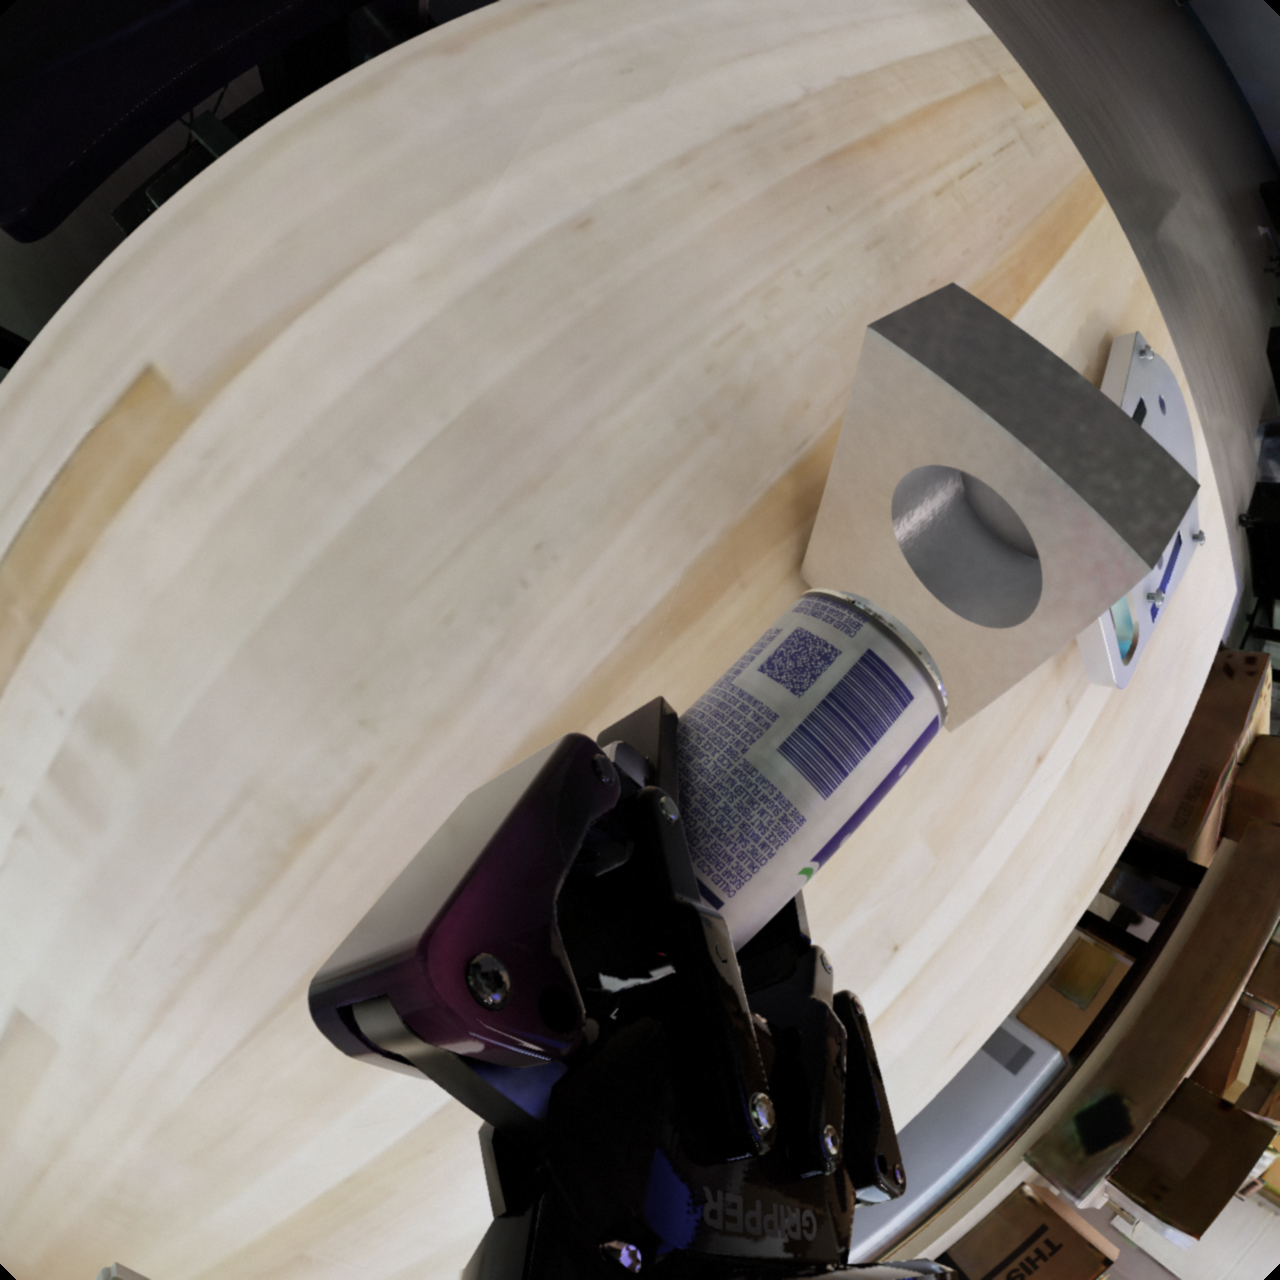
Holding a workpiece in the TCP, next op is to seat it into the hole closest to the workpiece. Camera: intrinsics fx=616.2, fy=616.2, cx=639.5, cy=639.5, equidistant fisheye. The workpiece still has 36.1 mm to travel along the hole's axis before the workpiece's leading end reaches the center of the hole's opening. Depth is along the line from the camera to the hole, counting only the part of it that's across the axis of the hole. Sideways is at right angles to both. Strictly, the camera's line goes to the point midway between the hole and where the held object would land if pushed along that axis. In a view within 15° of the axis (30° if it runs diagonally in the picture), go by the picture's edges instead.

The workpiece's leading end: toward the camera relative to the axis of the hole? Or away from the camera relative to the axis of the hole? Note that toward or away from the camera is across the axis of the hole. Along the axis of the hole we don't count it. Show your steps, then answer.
Leading end at (880, 650), hole at (962, 550)
Gap along the axis ≈ 36.1 mm
Pushed straight in, it lands at (956, 579)
Its miss has a component of 23.7 px away from the camera
Scale that way ≈ 2.07 px/mm
Offset = 23.7 / 2.07 = 11.4 mm
Answer: away

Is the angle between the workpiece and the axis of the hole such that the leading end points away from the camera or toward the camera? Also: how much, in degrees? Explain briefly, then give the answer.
Leading end at (880, 650)
50 mm back along its center line: (757, 784)
If it were straight, that would be at (745, 768)
The difference has a component of 2.6 px away from the camera
At about 0.79 px/mm, that's 2.6 / 0.79 = 3.3 mm
Its tail end leans asin(3.3 / 50) = 4° that way, so its leading end points toward the camera
Answer: toward, 4 degrees

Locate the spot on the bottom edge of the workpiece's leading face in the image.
(939, 708)

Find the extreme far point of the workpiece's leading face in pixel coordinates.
(857, 669)

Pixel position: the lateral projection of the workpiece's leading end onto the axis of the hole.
(884, 623)
